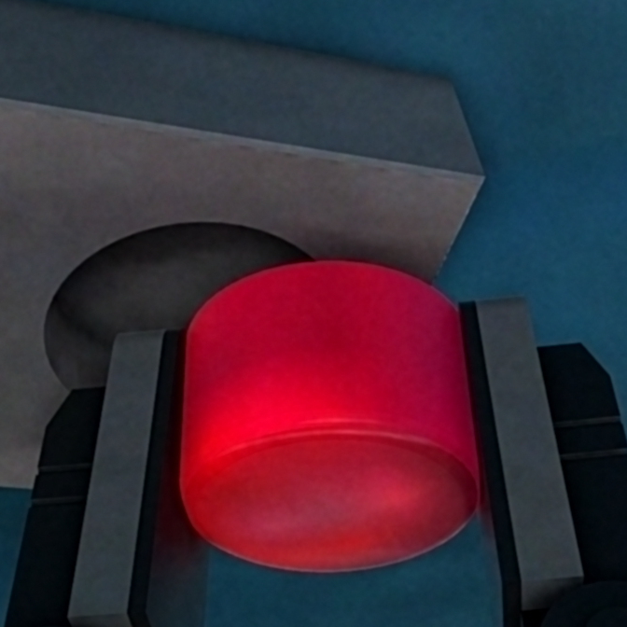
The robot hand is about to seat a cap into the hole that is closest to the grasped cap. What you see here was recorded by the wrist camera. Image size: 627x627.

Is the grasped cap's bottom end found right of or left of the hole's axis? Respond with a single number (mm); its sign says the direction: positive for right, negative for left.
+14
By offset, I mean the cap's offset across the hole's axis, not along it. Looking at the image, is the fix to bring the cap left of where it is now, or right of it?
The fix is to bring it left.
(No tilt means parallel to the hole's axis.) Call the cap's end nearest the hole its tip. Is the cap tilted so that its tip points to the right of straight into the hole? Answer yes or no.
yes
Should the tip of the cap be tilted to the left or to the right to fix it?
The tip should be tilted to the left.
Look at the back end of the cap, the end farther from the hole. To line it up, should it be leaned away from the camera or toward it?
Toward it
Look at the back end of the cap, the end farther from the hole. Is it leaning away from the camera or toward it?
Away
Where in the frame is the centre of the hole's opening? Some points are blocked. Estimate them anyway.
[195, 335]
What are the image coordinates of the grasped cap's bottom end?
[326, 351]
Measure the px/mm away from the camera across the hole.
6.5
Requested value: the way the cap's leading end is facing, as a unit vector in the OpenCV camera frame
[-0.02, -0.82, 0.58]
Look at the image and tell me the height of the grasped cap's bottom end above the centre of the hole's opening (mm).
5 mm
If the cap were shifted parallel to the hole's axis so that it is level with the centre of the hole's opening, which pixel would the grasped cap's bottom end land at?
[320, 321]
